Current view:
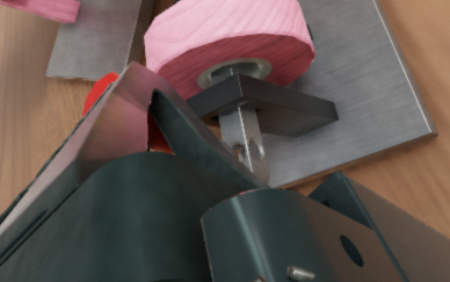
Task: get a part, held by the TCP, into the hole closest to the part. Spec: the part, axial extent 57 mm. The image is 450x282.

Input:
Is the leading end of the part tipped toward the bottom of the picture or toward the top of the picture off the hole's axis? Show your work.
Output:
Leading end at (232, 154)
50 mm back along its center line: (119, 105)
If it were straight, that would be at (115, 146)
The difference has a component of 41.9 px toward the top of the picture
At about 3.74 px/mm, that's 41.9 / 3.74 = 11.2 mm
Its rear end leans asin(11.2 / 50) = 13° that way, so its leading end points toward the bottom of the picture
Answer: down
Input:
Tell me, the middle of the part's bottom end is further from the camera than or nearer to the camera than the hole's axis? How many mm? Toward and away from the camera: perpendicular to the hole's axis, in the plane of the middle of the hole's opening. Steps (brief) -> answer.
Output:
Leading end at (232, 154), hole at (236, 153)
Gap along the axis ≈ 2.7 mm
Pushed straight in, it lands at (237, 154)
Its miss has a component of 1.5 px nearer to the camera
Scale that way ≈ 2.08 px/mm
Offset = 1.5 / 2.08 = 0.7 mm
Answer: 0.7 mm nearer
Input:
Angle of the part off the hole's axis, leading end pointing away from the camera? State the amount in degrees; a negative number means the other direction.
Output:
-4
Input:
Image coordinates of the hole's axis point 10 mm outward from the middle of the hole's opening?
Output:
(218, 152)
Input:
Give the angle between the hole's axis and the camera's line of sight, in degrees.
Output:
39
